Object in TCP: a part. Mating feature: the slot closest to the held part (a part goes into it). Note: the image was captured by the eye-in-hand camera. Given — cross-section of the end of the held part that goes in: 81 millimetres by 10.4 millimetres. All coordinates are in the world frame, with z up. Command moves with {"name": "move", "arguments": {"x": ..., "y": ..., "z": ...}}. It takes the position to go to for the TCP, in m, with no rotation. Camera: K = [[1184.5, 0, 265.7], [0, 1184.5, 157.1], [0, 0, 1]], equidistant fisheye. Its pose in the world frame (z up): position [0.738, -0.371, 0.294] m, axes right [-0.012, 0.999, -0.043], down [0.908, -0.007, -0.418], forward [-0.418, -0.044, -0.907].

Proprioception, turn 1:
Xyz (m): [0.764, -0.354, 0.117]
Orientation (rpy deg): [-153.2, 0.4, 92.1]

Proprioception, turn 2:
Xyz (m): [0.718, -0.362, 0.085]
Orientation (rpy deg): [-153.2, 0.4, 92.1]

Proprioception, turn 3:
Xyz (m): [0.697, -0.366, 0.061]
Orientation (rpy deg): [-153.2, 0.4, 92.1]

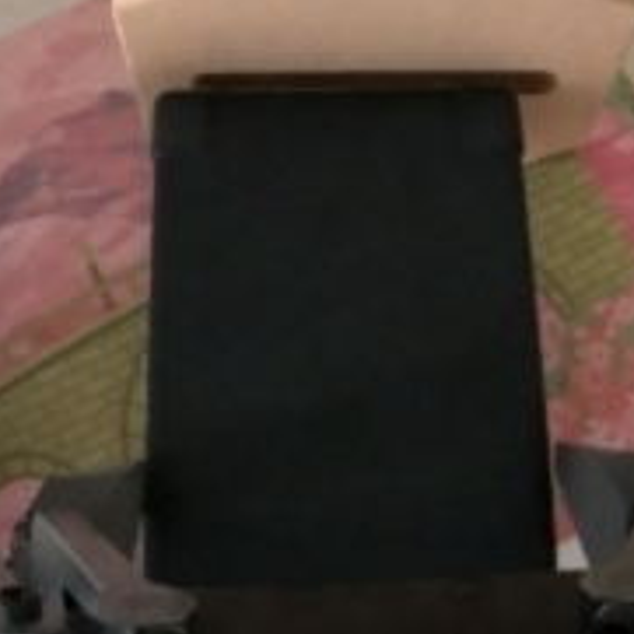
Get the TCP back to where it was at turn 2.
{"name": "move", "arguments": {"x": 0.718, "y": -0.362, "z": 0.085}}
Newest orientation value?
[-153.2, 0.4, 92.1]
